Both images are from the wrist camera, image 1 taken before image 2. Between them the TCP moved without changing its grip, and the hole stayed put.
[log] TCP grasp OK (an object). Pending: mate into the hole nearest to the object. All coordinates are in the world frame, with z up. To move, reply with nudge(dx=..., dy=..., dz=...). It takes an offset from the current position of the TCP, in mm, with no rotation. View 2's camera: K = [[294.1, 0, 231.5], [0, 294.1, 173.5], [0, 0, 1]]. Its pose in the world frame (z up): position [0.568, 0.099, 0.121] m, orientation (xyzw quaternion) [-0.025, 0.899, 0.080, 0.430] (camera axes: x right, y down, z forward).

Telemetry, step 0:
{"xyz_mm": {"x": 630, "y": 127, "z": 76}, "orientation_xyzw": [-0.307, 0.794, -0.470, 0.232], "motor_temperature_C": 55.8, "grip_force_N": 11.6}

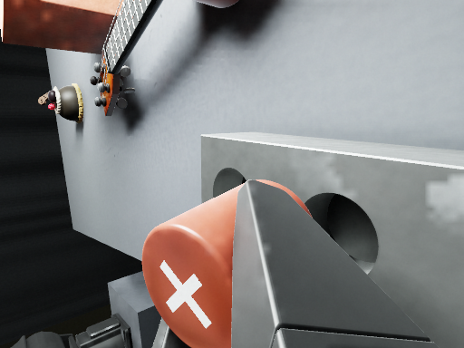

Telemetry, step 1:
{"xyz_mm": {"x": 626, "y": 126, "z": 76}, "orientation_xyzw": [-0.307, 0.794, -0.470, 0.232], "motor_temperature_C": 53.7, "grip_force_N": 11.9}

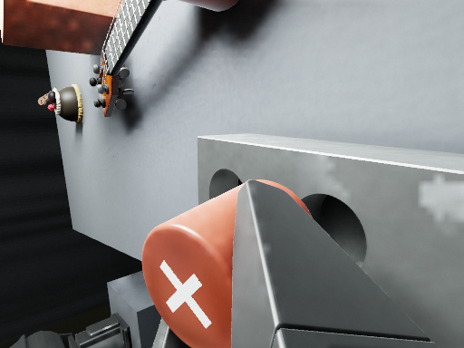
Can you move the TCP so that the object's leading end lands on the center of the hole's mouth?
nudge(dx=0, dy=10, dz=-27)
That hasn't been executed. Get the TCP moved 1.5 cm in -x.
nudge(dx=-15, dy=0, dz=0)
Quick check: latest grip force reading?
11.9 N
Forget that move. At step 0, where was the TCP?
{"x": 630, "y": 127, "z": 76}
